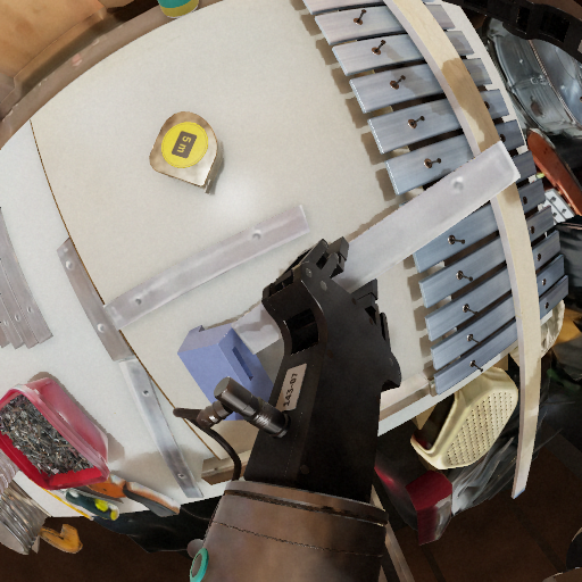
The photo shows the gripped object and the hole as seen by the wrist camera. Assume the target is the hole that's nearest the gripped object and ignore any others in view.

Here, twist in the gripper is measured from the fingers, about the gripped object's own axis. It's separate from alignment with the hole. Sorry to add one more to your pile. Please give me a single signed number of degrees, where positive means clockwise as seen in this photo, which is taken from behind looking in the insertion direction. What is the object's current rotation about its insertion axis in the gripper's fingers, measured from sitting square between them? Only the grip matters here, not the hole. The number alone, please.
13
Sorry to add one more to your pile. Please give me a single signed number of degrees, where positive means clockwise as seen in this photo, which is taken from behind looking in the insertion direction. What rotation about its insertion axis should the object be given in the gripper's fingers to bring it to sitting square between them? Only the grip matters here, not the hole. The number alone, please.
-13
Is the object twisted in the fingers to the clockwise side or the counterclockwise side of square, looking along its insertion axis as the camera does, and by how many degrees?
the clockwise side, 13 degrees
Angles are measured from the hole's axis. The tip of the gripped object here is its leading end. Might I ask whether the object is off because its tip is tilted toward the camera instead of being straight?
No
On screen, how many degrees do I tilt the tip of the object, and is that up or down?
15°, up
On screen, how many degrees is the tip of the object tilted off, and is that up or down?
15°, down
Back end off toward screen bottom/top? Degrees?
Toward screen top, 15°
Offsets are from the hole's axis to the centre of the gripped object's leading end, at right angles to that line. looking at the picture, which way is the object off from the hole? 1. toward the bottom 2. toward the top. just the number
2
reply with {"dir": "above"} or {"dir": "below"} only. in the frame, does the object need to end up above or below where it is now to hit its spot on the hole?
{"dir": "below"}
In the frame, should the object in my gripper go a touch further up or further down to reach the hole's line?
down
